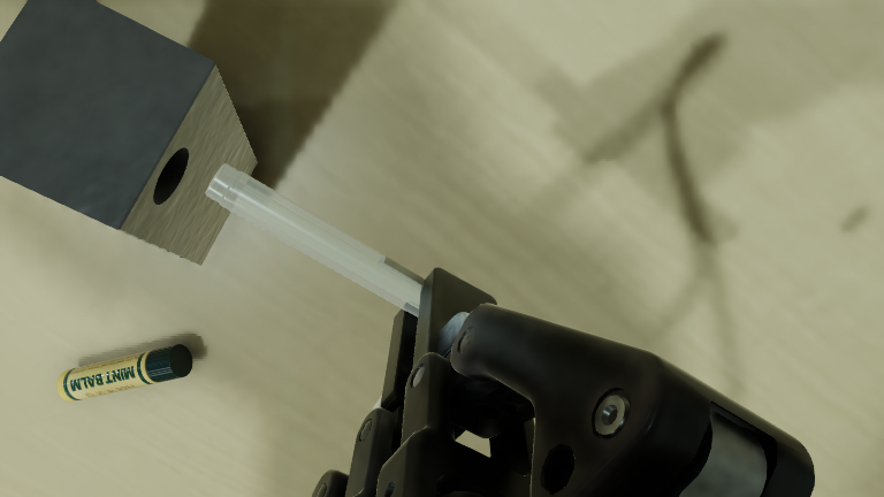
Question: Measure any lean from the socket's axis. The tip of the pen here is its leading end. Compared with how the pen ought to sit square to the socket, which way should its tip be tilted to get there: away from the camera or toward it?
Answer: Away from the camera

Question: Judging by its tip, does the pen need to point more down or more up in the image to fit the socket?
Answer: down

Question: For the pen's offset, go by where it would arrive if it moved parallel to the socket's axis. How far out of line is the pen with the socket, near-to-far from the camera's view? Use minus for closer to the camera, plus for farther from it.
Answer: -2.6 mm

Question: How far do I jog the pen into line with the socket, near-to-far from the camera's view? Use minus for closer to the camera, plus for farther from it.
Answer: +2.6 mm

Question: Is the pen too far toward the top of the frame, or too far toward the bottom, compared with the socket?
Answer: Too far toward the top

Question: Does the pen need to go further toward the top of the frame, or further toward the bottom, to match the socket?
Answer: Further toward the bottom

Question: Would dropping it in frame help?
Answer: Yes
